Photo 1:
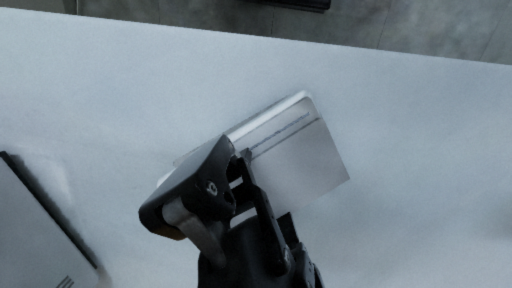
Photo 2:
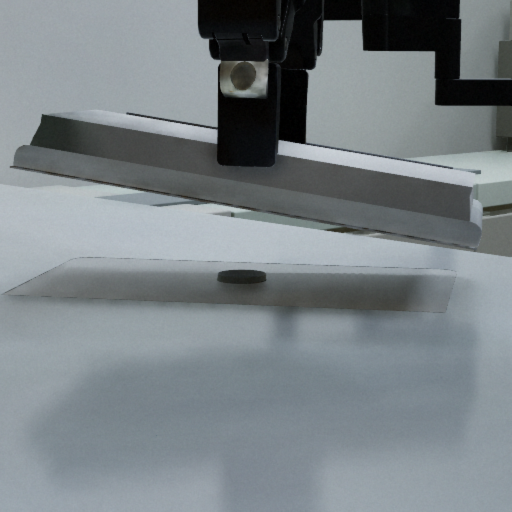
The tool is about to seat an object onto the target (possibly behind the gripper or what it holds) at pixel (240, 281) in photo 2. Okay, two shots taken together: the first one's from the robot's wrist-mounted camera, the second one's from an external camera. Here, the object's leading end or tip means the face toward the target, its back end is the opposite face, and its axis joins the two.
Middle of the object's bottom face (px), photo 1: (254, 173)
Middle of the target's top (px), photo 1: (247, 159)
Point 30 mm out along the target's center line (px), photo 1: (245, 171)
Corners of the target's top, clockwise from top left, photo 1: (170, 162), (293, 91), (324, 156), (211, 211)
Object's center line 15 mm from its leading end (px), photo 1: (256, 179)
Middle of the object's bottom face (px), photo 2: (260, 195)
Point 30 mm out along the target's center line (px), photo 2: (240, 209)
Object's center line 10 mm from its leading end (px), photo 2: (264, 171)
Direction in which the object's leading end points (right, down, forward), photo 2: [-0.15, 0.97, 0.17]
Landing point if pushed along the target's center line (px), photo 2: (260, 284)
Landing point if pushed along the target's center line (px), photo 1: (254, 158)
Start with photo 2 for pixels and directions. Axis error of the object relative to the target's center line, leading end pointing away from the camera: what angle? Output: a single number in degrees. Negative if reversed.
+0.3
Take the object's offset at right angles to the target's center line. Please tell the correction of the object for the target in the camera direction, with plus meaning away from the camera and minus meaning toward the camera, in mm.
+6 mm
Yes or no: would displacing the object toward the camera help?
No
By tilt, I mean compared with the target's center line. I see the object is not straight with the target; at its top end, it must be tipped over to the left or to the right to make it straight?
It must be tipped to the left.
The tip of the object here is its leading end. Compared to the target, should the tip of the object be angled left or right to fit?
Right.
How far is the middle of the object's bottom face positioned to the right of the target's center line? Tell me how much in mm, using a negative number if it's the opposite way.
+8
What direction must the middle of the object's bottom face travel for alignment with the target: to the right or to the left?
Left
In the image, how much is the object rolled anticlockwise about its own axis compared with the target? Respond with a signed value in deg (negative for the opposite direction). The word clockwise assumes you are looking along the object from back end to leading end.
+1.2
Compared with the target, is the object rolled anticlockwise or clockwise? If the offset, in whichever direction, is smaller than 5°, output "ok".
ok
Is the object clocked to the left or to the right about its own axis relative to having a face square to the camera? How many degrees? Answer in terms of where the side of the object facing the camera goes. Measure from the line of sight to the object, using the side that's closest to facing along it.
8.5° left
